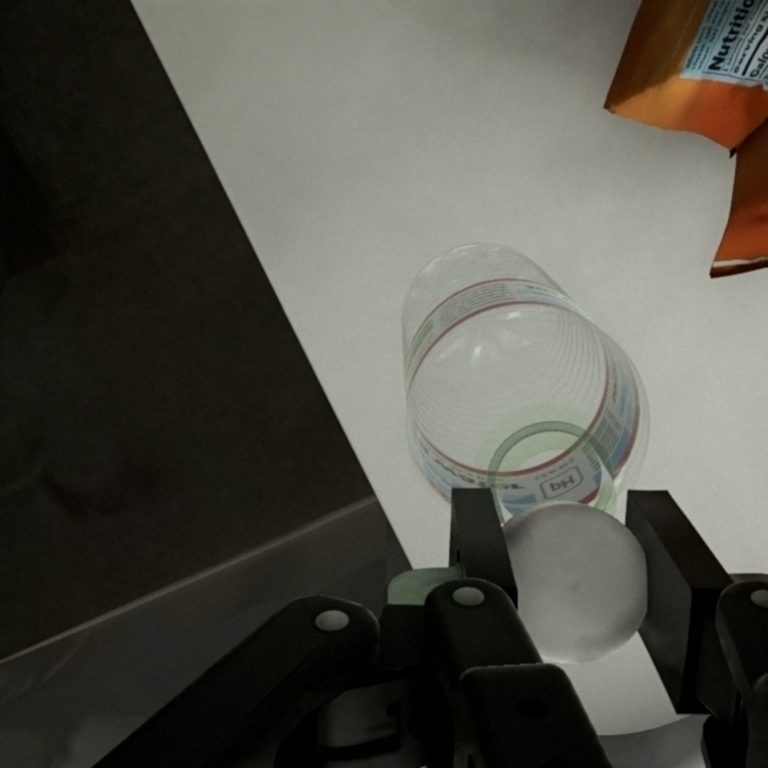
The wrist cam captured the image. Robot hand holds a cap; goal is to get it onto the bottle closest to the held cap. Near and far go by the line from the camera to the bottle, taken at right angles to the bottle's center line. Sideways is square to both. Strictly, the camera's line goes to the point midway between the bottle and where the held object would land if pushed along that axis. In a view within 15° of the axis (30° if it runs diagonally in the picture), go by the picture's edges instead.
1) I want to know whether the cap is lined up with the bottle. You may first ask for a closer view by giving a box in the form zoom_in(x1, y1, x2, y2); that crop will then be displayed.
zoom_in(368, 330, 768, 730)
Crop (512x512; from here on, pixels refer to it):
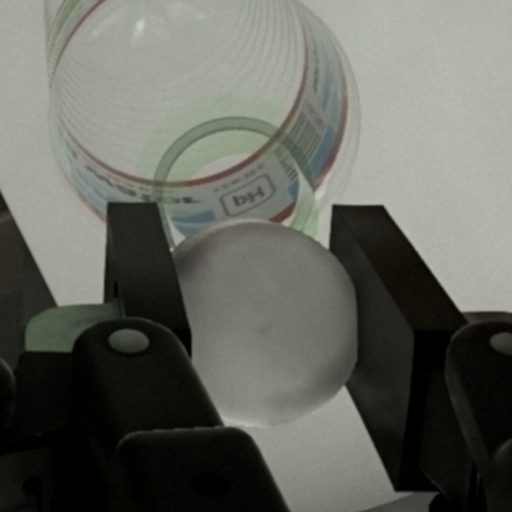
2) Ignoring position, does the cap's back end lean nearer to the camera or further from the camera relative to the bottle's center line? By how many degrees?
Nearer, 21°
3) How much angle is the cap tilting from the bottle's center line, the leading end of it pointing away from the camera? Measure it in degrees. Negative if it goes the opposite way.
21
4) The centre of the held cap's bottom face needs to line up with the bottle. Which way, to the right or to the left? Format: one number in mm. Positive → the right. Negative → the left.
4.8
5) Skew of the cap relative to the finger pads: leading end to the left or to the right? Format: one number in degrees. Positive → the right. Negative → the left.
0
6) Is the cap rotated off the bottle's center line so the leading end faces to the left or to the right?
Left
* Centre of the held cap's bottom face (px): (246, 316)
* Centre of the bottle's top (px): (233, 196)
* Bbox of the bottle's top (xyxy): [151, 118, 315, 270]
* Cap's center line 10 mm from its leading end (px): (260, 323)
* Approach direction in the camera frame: [0.02, -0.29, 0.96]
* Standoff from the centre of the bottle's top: 39.2 mm
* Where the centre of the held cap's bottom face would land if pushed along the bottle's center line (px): (206, 204)
